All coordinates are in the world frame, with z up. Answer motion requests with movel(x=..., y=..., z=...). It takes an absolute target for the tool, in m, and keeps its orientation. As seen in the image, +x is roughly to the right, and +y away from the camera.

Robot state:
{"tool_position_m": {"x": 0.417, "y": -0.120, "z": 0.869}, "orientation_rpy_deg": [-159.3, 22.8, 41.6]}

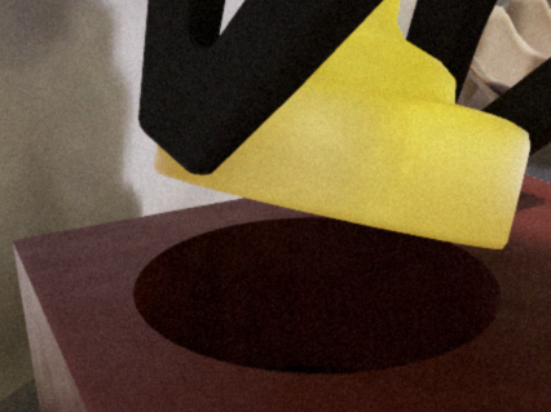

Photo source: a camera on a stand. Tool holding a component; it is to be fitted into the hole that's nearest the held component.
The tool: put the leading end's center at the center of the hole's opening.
movel(x=0.415, y=-0.121, z=0.857)
